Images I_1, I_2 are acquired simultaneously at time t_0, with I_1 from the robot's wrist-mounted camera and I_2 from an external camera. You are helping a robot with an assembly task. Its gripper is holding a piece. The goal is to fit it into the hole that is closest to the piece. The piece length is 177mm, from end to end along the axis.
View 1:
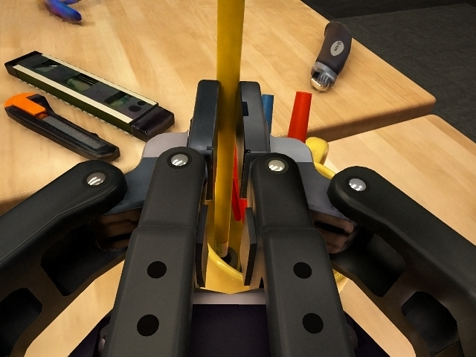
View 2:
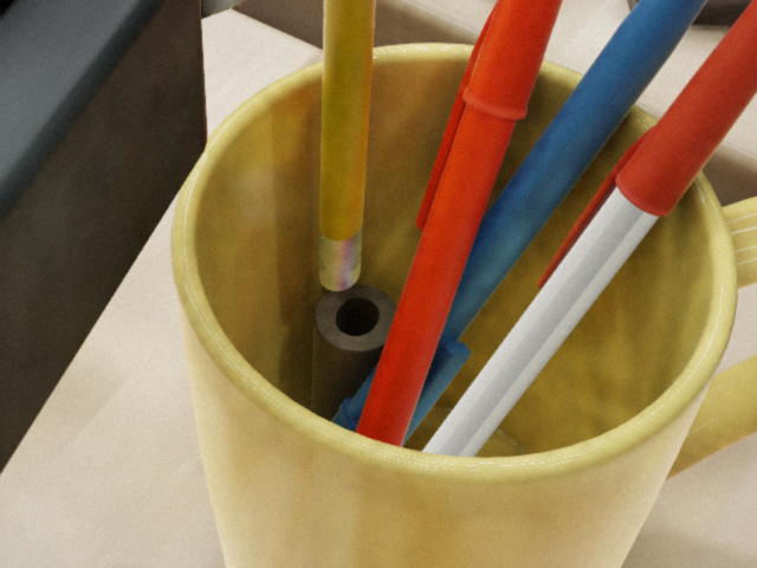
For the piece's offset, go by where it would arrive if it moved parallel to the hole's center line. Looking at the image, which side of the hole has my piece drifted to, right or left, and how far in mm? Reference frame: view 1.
Left, 2.4 mm
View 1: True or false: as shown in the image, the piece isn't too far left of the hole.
False
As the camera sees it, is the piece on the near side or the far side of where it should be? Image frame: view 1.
the near side
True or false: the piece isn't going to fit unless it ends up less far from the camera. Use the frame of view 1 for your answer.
False
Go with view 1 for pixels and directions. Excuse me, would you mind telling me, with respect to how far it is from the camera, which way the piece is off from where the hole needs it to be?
Too near the camera
